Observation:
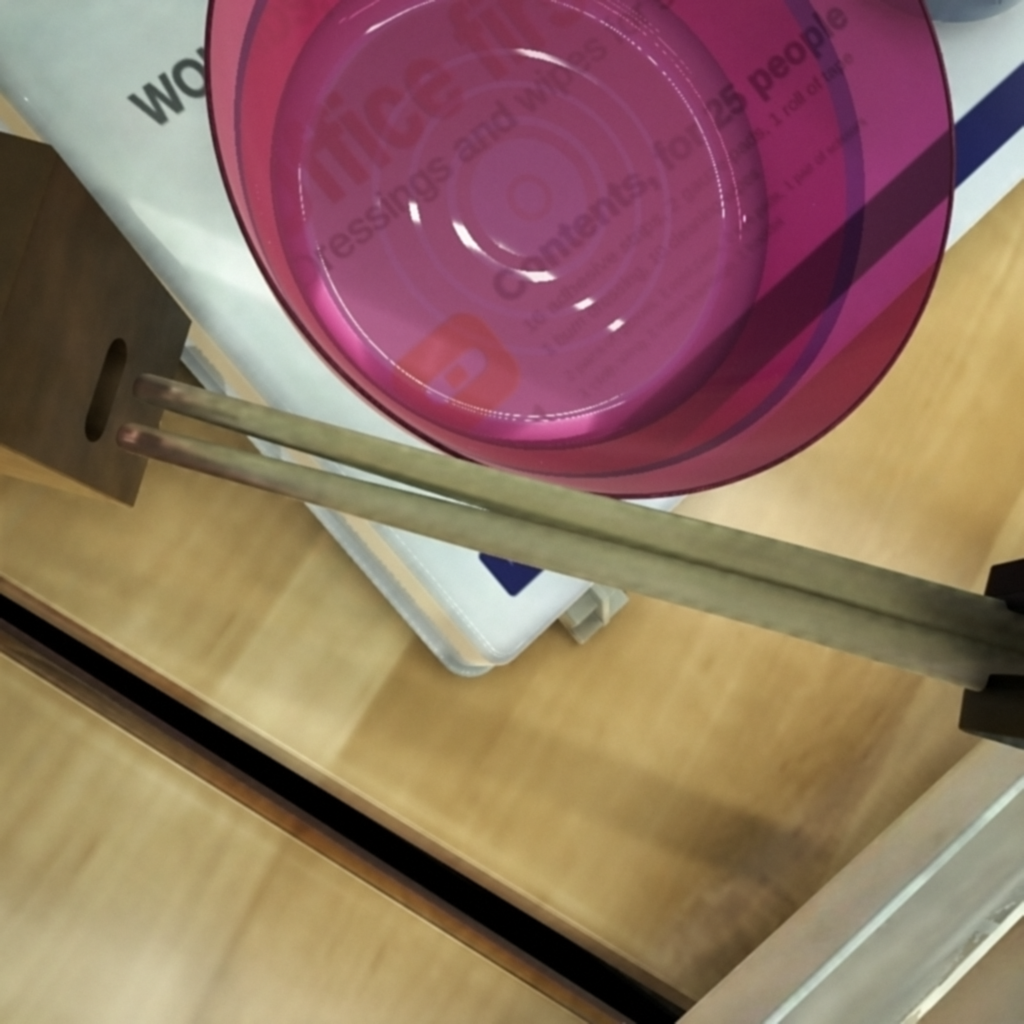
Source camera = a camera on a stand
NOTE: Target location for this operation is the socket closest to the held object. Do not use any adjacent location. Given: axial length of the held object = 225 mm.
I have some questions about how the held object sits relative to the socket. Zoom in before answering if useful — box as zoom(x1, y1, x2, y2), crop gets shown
zoom(0, 170, 440, 610)
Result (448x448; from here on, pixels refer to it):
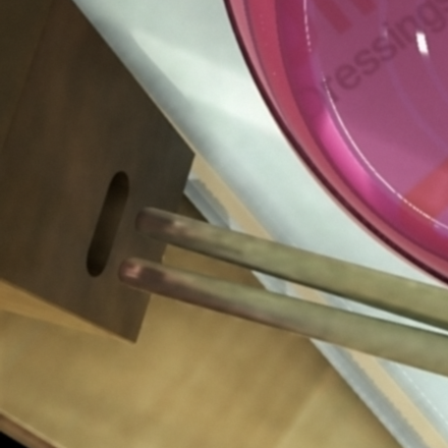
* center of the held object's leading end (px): (130, 244)
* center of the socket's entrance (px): (108, 223)
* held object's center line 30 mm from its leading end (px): (352, 305)
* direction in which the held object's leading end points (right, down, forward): [-0.96, -0.27, 0.06]
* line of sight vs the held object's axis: 68.5°
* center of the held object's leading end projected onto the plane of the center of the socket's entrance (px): (78, 230)

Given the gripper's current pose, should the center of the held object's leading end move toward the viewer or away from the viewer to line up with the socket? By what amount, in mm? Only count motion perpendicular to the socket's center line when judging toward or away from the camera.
away, 9.9 mm

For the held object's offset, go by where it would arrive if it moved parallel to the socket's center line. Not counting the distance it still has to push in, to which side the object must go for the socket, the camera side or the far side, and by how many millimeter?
To the far side, 9.9 mm.

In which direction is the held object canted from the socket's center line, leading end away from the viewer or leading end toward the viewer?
away

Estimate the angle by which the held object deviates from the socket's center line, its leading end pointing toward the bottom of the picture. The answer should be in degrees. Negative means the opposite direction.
-0.4
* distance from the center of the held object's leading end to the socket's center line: 10.0 mm
